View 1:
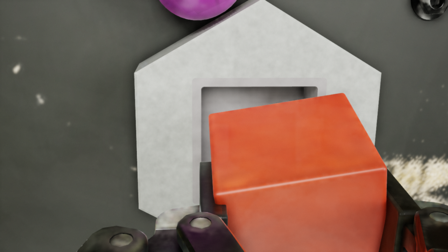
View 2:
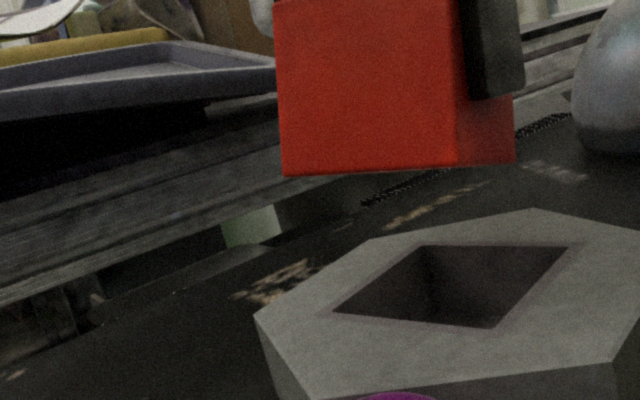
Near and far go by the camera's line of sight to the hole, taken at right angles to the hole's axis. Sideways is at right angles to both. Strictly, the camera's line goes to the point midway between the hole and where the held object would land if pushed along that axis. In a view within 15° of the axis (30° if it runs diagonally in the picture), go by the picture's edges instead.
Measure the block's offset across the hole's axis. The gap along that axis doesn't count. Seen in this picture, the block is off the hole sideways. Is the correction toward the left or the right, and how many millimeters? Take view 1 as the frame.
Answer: Toward the left, 5 mm

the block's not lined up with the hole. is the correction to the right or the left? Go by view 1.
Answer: to the left

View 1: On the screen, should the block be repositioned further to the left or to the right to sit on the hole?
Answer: It should be repositioned further to the left.

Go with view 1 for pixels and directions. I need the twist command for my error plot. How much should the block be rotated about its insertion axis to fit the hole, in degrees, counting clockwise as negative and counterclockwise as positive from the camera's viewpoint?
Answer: -10°

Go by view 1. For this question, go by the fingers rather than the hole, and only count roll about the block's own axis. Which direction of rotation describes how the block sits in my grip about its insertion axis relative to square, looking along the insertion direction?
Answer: Counterclockwise

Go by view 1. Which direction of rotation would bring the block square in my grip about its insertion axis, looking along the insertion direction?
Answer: Clockwise

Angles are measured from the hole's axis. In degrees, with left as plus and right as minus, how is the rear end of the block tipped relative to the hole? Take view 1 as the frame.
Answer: +9°

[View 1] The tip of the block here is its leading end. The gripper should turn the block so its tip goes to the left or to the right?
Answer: So the tip goes to the left.

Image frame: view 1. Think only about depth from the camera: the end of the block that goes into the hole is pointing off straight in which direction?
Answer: Toward the camera

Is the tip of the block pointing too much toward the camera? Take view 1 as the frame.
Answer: Yes

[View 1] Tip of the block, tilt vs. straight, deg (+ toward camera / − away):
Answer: 13°

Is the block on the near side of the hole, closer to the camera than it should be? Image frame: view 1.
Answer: Yes

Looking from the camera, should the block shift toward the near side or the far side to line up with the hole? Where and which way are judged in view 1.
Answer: Far side
